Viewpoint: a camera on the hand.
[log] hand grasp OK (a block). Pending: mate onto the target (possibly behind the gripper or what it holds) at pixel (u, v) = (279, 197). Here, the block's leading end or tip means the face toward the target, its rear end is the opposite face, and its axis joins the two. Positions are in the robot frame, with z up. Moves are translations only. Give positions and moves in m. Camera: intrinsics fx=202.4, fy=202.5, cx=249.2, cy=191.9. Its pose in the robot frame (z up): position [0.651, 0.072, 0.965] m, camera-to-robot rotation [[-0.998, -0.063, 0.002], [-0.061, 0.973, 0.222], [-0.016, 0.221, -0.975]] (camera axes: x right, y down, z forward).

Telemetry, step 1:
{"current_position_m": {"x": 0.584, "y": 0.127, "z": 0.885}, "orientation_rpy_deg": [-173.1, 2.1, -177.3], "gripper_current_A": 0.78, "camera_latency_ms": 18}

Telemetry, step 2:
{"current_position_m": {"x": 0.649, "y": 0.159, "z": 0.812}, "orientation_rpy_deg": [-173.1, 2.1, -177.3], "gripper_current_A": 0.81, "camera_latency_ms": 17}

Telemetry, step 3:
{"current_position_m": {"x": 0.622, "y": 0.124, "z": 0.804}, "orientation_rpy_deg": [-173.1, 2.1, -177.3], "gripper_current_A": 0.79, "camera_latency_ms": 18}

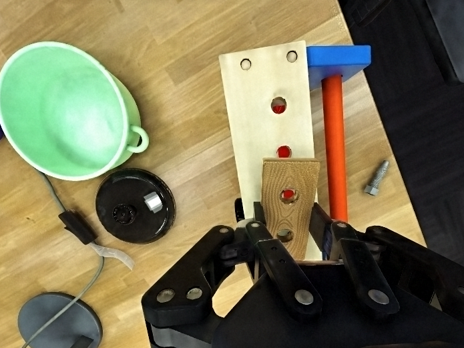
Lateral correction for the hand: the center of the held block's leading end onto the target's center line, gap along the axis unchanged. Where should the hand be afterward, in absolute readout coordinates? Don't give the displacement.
{"x": 0.623, "y": 0.119, "z": 0.804}
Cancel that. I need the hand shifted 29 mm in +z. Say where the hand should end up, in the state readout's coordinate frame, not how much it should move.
{"x": 0.622, "y": 0.124, "z": 0.833}
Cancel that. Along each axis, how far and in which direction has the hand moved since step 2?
{"x": -0.027, "y": -0.035, "z": -0.008}
